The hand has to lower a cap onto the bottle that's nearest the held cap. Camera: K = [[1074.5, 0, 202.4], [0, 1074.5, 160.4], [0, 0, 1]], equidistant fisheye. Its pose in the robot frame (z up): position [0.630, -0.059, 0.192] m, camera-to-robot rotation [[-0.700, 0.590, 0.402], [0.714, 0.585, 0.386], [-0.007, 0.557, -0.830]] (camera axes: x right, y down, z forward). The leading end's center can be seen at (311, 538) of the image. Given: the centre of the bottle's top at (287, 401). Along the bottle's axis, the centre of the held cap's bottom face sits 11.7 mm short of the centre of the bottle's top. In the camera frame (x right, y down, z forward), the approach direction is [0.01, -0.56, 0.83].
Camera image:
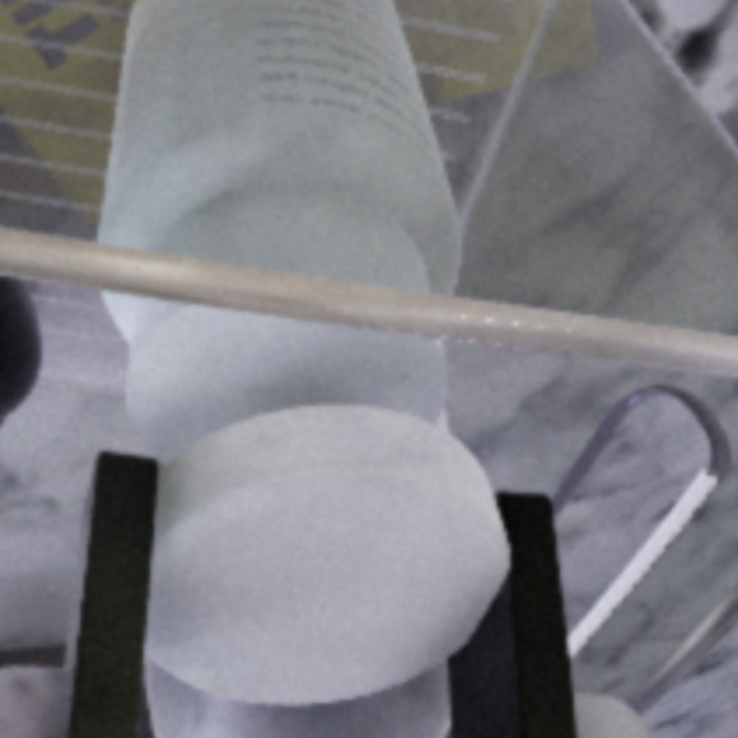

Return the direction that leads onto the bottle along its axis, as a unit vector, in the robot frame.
[0.00, 0.00, -1.00]
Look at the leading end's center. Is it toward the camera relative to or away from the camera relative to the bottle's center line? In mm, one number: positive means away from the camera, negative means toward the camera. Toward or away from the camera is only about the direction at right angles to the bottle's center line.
13.5
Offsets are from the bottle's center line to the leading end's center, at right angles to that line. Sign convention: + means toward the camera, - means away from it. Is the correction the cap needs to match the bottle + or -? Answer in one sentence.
The correction is +.
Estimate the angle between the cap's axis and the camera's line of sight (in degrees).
50°
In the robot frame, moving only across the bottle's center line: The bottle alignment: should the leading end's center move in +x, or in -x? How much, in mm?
-x, 7.2 mm
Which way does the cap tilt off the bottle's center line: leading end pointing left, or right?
left
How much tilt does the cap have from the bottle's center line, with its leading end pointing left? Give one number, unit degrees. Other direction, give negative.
3
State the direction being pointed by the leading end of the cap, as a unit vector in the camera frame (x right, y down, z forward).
[-0.04, -0.48, 0.88]
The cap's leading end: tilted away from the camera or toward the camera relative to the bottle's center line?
away
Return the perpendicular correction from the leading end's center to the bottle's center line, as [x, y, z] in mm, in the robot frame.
[-7.2, -11.6, 0.0]
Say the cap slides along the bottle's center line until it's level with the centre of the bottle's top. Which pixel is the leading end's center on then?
(306, 468)
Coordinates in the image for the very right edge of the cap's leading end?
(491, 512)
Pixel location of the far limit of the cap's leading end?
(319, 641)
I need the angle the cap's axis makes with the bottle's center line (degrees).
6°
